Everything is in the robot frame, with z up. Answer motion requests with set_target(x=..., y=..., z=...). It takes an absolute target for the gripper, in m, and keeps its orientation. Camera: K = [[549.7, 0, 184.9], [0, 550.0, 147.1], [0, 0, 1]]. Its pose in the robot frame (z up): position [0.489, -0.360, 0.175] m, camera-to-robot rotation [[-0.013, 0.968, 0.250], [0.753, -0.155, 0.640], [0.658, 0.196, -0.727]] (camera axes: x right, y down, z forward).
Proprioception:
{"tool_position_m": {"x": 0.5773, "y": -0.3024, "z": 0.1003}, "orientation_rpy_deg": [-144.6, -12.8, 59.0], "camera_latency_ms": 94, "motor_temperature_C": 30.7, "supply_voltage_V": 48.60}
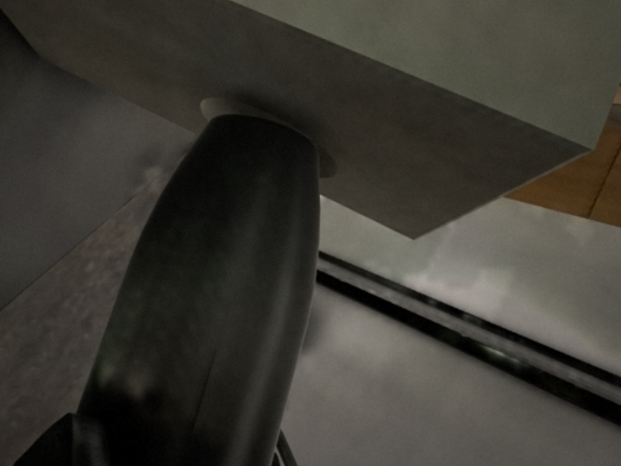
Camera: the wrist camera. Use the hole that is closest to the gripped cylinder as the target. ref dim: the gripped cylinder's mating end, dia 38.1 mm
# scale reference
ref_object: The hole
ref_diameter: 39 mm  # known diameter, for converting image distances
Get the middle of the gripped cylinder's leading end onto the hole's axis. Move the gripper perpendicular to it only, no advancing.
set_target(x=0.5863, y=-0.2913, z=0.0895)
